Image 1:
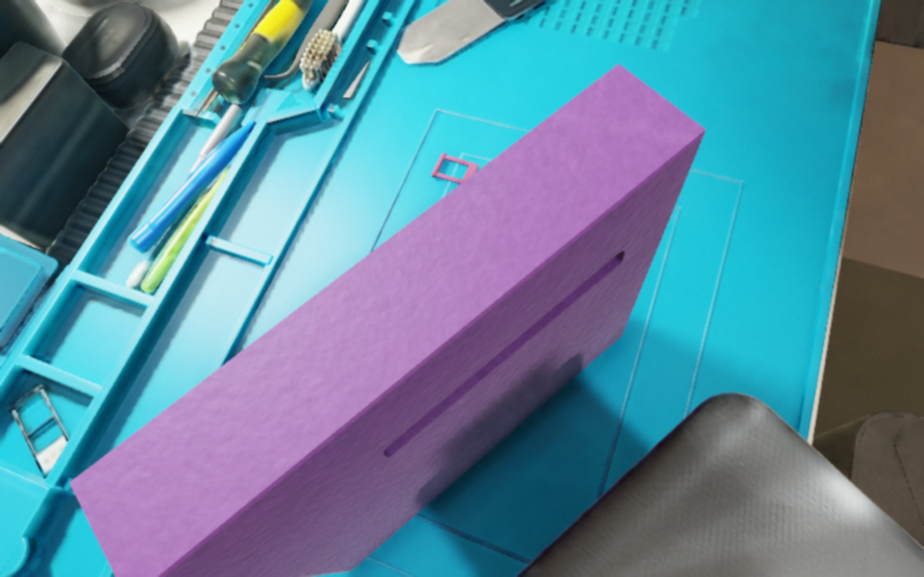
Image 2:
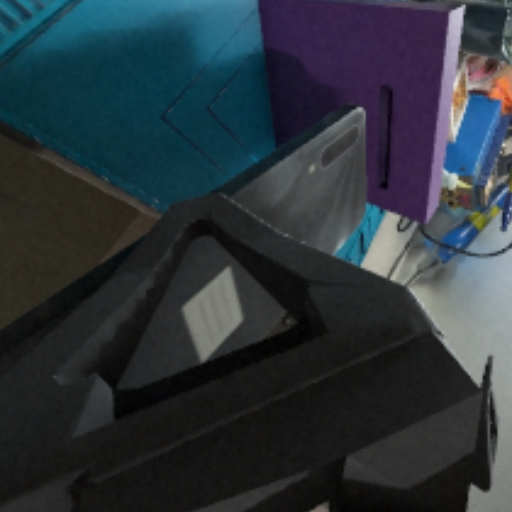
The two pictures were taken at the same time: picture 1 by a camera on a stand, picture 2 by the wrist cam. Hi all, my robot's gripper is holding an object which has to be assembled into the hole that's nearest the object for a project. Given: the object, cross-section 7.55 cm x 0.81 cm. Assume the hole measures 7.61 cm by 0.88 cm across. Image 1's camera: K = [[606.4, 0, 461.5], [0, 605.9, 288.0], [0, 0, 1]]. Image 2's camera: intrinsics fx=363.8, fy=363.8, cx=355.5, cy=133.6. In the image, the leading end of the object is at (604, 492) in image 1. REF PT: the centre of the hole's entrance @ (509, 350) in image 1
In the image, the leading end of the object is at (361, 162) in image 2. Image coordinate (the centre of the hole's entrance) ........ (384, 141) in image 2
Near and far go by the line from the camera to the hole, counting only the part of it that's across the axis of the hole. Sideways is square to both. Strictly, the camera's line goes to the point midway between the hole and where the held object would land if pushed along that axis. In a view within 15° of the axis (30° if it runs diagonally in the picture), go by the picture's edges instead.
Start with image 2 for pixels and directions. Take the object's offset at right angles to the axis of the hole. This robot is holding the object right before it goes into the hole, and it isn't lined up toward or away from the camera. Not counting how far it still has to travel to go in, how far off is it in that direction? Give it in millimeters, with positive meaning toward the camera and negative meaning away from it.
+8.1 mm
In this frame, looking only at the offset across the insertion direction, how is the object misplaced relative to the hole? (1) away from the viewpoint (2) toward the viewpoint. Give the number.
2
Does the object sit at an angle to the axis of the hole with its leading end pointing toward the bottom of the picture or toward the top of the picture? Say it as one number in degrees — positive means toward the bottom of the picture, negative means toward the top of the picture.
0
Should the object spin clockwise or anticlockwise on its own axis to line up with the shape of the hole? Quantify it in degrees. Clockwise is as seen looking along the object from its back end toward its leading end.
clockwise, 1°
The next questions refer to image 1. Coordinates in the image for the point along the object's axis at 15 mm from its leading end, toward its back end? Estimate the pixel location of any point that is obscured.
(659, 553)
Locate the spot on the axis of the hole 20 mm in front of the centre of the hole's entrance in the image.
(567, 413)
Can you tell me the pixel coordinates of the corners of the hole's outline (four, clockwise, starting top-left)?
(379, 452), (626, 246), (621, 262), (388, 458)
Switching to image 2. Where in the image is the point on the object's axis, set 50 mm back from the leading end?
(305, 214)
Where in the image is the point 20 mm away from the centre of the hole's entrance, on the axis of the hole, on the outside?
(368, 155)
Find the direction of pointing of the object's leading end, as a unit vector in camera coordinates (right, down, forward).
[0.51, -0.41, 0.75]
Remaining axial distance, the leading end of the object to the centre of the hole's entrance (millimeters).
37.6 mm
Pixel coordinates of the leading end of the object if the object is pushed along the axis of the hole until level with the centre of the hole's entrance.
(391, 134)
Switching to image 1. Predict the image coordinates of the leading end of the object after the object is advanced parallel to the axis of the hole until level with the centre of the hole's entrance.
(488, 361)
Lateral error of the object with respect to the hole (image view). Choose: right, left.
Left
